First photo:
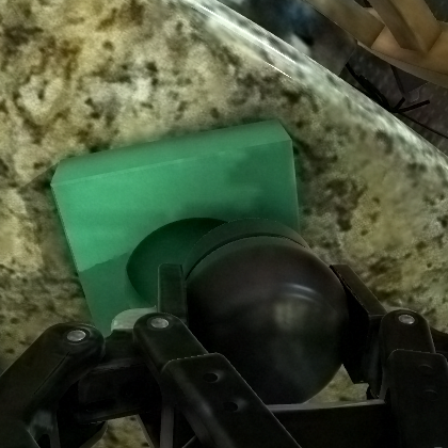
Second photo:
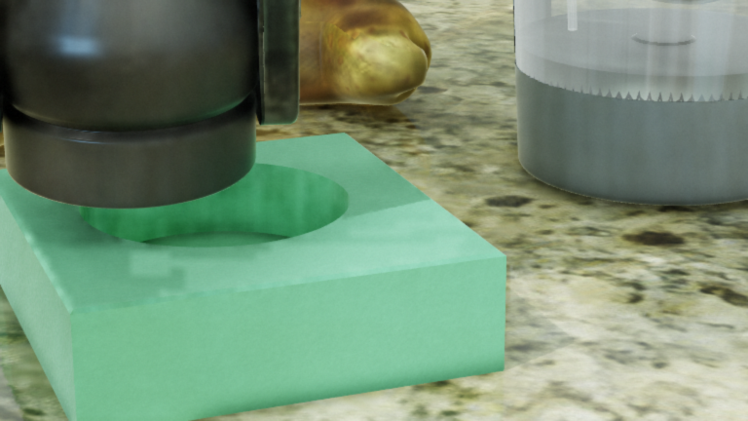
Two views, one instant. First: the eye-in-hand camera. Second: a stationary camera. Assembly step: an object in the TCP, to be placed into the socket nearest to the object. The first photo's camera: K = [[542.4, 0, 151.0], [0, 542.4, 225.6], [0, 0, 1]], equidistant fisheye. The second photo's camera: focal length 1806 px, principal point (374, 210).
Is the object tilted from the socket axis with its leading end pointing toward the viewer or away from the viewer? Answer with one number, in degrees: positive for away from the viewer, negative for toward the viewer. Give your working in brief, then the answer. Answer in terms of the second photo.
If it were straight, the object would be seen about 73° from end-on
It's seen about 68° from end-on
Its rear end leans 73 - 68 = 5° toward the viewer, so its leading end points away from the viewer
Answer: 5
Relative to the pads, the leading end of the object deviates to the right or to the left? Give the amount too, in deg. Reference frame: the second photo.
0°
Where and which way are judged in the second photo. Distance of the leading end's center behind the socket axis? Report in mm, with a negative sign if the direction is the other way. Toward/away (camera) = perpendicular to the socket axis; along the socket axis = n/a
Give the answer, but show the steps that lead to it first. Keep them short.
The second photo: leading end at (132, 161), socket at (214, 201)
The first photo: leading end at (248, 282), socket at (197, 284)
Let g be the gap along the axis, d the offset away from the second photo's camera, and s the offset to the right in the second photo
s ≈ -15.6 mm
In the second photo it looks 8.2 mm out along the axis: 0.95 g + 0.31 d + 0.01 s = 8.2
In the first photo it looks 1.7 mm out along the axis: 0.56 g + 0.81 d - 0.15 s = 1.7
Solving: g = 11.7 mm, d = -8.9 mm
Answer: -8.9
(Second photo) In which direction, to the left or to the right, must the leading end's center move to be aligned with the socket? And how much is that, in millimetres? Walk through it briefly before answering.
Leading end at (132, 161), socket at (214, 201)
Gap along the axis ≈ 11.7 mm
Pushed straight in, it lands at (134, 219)
Its miss has a component of 80.7 px to the left
Scale that way ≈ 5.16 px/mm
Offset = 80.7 / 5.16 = 15.6 mm
Answer: 15.6 mm right
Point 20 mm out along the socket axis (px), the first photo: (202, 318)
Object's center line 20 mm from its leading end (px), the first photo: (258, 314)
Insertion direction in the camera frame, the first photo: [0.00, -0.47, 0.88]
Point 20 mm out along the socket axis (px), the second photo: (211, 103)
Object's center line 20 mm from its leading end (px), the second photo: (127, 60)
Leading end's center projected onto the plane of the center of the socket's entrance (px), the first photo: (243, 264)
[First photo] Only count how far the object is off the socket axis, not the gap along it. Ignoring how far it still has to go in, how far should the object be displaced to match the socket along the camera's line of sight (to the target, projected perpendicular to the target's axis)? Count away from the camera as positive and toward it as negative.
+4.6 mm
